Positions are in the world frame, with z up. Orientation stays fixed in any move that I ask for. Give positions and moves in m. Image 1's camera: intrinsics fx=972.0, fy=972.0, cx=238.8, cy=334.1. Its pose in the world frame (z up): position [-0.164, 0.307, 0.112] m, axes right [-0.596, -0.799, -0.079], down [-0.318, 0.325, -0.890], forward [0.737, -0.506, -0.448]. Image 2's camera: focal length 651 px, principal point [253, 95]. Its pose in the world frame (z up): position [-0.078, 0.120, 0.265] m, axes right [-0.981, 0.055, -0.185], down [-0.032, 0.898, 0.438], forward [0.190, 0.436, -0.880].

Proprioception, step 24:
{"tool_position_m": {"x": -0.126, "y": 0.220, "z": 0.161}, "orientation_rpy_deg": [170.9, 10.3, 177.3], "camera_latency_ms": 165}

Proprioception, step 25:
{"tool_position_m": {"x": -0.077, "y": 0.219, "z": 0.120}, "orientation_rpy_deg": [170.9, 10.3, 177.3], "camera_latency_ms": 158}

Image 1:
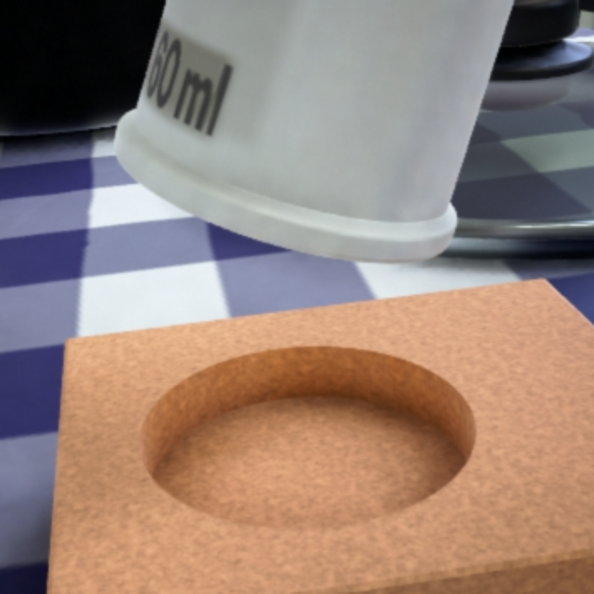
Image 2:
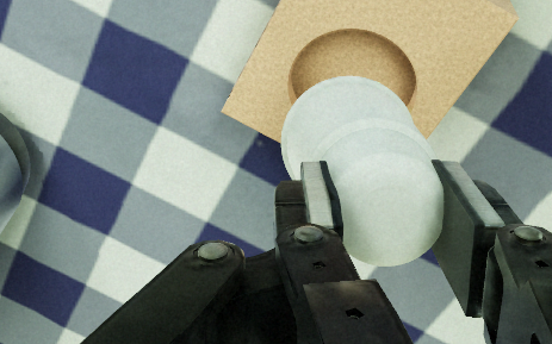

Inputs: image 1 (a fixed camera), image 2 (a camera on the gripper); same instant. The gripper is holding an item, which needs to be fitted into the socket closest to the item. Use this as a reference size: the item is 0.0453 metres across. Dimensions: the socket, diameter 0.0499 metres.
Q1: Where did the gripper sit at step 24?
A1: {"x": -0.126, "y": 0.220, "z": 0.161}

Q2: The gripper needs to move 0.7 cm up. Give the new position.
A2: {"x": -0.077, "y": 0.219, "z": 0.127}

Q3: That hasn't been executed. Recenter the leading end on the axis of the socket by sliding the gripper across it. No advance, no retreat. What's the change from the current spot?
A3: {"x": 0.001, "y": -0.002, "z": 0.000}

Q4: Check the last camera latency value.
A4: 158 ms
